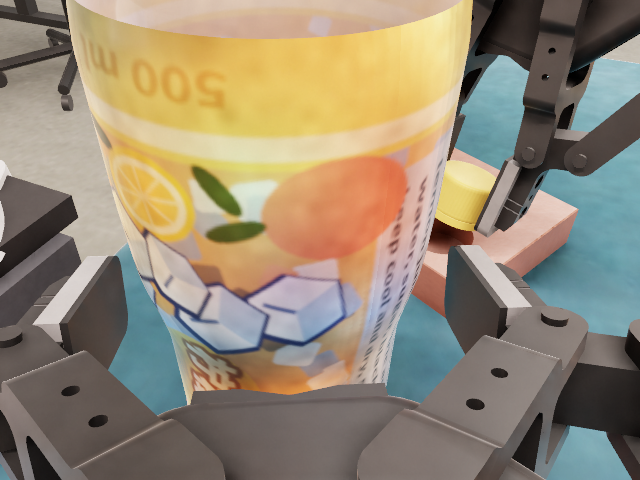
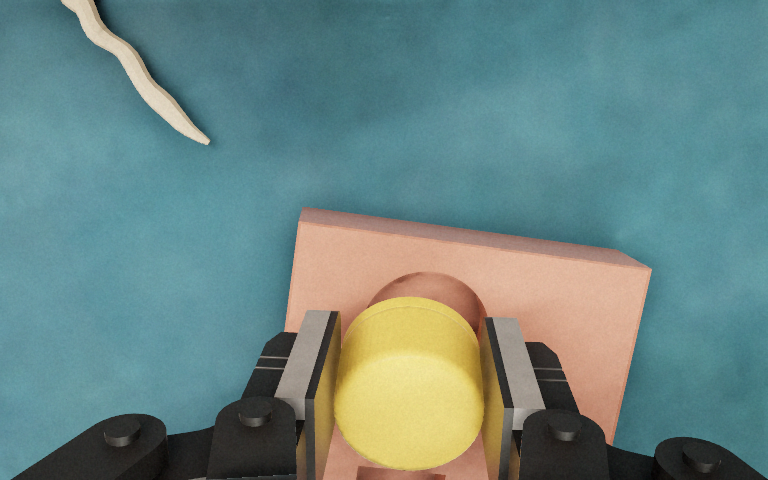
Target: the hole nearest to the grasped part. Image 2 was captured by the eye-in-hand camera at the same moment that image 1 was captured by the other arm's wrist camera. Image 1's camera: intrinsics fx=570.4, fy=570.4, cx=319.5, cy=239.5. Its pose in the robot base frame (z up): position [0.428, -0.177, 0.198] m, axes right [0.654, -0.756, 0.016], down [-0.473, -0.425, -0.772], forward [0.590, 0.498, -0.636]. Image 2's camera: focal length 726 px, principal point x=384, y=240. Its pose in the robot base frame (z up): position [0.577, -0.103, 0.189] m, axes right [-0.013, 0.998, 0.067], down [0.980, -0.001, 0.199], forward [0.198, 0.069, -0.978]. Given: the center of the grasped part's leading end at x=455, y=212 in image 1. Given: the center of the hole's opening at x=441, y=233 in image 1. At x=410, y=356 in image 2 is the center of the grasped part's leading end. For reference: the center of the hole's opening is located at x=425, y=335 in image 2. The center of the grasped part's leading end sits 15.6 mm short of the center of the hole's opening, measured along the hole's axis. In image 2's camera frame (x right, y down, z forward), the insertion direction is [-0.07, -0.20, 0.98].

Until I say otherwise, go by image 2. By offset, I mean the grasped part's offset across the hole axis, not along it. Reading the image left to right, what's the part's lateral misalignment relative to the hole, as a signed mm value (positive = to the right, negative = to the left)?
-4.8 mm
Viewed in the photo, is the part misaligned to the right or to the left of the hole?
Left
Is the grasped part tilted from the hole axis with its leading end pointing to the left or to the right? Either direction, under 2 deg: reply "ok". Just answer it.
right
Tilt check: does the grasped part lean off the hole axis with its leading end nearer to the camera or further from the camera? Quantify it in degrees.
nearer, 12 deg
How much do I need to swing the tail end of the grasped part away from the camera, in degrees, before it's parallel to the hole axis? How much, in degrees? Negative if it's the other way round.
-12
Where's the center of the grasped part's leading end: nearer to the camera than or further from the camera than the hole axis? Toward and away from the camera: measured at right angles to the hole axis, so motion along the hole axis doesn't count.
nearer
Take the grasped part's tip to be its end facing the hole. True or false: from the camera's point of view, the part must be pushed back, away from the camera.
True
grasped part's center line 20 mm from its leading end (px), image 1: x=472, y=175
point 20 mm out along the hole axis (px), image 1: x=447, y=200
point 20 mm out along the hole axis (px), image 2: x=436, y=365
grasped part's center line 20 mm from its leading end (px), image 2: x=408, y=415
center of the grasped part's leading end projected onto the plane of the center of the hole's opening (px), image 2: x=403, y=333
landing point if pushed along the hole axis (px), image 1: x=449, y=238
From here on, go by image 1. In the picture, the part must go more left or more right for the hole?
More left
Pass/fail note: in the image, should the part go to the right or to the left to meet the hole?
To the left
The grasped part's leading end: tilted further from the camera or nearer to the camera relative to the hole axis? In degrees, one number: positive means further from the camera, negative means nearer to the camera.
-10
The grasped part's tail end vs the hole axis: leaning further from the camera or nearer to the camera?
further
